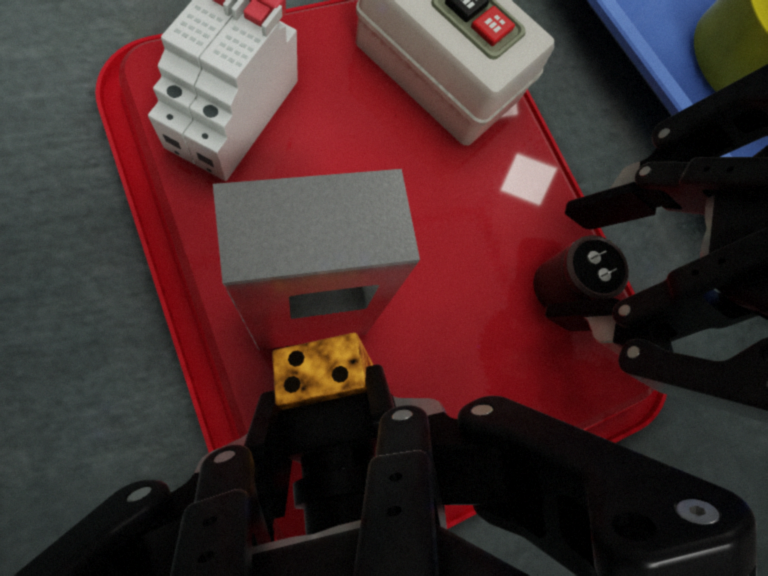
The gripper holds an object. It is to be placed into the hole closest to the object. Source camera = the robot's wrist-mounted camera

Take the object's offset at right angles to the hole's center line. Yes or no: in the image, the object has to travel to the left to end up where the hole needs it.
No
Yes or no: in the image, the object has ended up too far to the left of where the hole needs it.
Yes
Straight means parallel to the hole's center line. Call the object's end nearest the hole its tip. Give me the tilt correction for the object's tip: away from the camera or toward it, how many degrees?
Toward the camera, 14°
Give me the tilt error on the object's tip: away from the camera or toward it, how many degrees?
Away from the camera, 14°
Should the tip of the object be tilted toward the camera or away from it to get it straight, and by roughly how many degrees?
Toward the camera, 14°
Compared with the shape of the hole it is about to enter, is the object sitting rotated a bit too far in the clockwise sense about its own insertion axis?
No
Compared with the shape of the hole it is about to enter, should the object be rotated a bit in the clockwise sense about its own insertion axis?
Yes
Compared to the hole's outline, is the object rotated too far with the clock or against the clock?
against
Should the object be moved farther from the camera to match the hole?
No
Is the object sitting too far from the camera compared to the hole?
Yes
